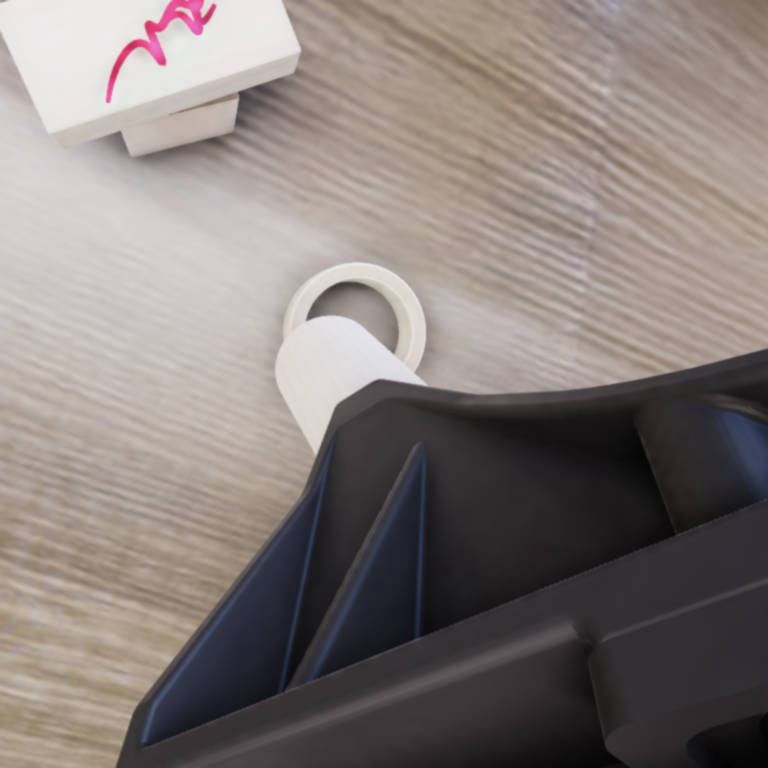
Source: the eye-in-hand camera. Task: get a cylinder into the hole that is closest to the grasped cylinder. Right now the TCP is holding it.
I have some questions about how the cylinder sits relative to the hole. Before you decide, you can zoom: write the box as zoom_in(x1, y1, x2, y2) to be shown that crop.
zoom_in(150, 230, 490, 570)
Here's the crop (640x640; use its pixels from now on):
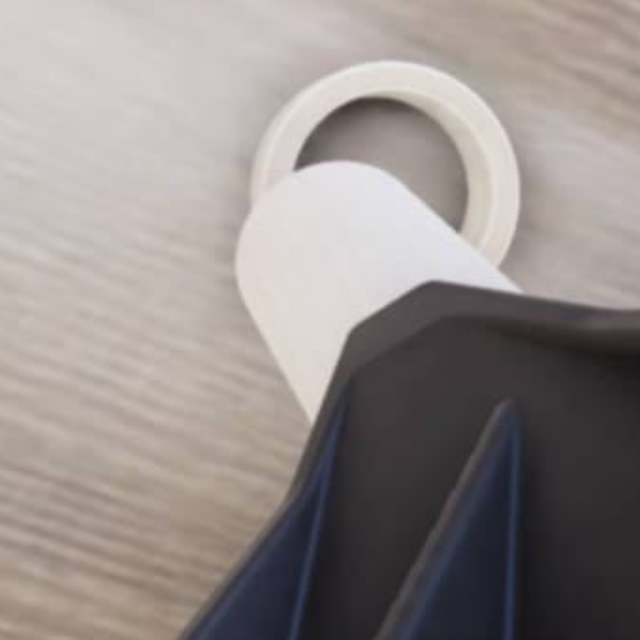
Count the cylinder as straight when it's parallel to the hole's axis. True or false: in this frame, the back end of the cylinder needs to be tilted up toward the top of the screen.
True
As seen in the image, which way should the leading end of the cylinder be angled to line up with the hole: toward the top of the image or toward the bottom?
bottom
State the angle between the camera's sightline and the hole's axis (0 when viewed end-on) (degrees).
13 deg
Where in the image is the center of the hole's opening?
x=394, y=194
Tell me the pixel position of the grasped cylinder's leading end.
x=335, y=257
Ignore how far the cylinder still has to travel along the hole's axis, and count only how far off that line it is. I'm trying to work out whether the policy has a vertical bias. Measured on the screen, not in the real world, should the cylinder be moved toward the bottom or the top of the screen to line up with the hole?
Top
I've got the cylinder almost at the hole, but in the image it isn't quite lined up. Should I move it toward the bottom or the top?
top
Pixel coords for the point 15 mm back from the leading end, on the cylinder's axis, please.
x=362, y=292
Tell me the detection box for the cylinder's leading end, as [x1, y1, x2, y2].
[235, 161, 429, 349]
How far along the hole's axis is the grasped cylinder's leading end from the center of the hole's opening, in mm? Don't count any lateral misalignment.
Unclear when looking along the axis: about 0 to 17 mm. A side view would help.
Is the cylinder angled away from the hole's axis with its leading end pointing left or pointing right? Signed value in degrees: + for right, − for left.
-5
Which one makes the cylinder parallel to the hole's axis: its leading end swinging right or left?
right
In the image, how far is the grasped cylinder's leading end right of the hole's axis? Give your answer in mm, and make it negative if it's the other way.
-11.2
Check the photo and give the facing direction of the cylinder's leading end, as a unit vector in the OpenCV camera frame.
[-0.33, -0.35, 0.88]
